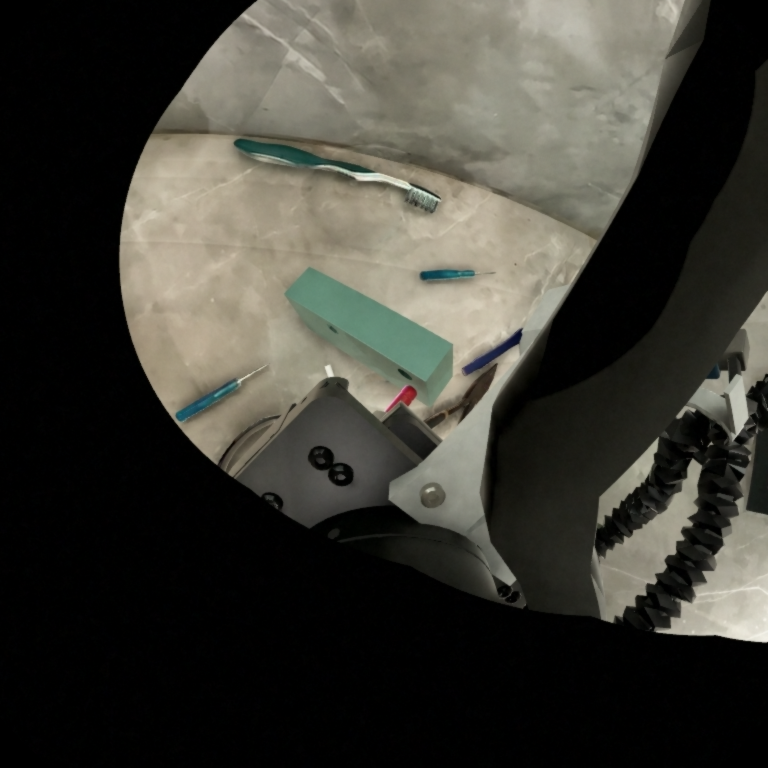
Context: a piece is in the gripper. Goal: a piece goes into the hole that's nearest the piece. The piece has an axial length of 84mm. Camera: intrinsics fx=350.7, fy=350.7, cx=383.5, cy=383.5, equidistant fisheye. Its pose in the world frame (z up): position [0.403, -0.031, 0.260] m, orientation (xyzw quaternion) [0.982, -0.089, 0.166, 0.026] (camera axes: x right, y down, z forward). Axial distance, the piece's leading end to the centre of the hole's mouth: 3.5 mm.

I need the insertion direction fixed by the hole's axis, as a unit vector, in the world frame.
[0.76, 0.65, 0.00]
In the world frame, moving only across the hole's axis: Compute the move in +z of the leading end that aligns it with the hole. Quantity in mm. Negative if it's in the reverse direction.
-4.8
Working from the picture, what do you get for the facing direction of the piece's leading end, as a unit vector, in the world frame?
[0.77, 0.63, 0.08]
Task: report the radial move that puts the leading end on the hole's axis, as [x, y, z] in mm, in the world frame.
[-4.4, 5.2, -4.8]
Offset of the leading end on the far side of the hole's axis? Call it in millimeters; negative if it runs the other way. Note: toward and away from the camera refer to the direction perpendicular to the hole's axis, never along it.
-2.3
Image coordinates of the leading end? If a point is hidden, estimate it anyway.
[413, 387]
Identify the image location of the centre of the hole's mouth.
[404, 374]
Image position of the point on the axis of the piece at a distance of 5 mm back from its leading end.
[407, 394]
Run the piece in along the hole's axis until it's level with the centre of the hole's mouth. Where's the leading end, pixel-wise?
[417, 382]
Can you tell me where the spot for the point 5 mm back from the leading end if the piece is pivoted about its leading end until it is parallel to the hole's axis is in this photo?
[408, 395]
